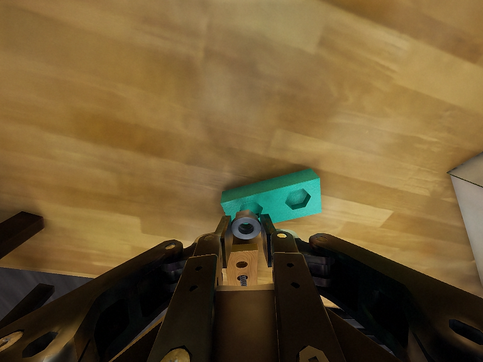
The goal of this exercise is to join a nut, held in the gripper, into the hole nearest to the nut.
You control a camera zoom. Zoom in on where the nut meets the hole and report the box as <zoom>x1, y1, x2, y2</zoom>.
<zoom>180, 170, 280, 270</zoom>
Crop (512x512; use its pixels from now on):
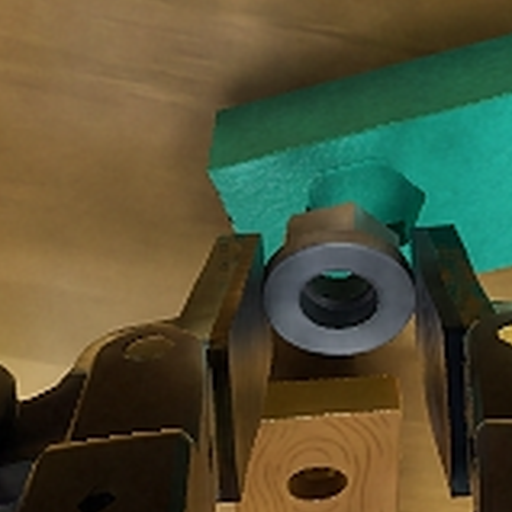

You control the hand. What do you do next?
Shift the nut 5.1 mm to the right and 7.1 mm further from the camera. Then guide it straight in.
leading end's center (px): [336, 248]
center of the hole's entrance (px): [362, 210]
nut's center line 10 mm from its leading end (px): [338, 292]
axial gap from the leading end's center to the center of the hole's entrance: 17.6 mm
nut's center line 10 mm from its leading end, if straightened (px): [339, 293]
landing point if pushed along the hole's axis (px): [333, 182]
